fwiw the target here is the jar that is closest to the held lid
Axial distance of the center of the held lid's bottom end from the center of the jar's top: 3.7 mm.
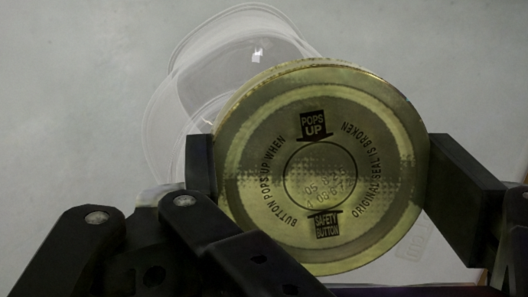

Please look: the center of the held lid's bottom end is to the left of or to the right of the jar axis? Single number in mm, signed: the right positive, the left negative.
16.5

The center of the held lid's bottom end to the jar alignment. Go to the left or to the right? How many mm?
Left, 16.5 mm

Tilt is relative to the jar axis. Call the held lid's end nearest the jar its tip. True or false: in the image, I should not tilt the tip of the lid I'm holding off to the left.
True

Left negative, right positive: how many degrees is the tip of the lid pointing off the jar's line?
-3°

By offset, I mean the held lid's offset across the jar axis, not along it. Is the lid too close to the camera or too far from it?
Too close

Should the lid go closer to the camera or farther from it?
Farther

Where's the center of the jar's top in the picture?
[263, 188]

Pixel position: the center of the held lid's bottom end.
[311, 163]

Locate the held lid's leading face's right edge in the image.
[417, 132]

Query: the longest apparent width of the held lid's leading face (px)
217 px

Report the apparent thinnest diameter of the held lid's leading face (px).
199 px

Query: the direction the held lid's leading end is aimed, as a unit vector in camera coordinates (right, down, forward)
[-0.02, -0.26, 0.97]

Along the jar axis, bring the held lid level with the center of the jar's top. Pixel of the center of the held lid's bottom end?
[309, 159]
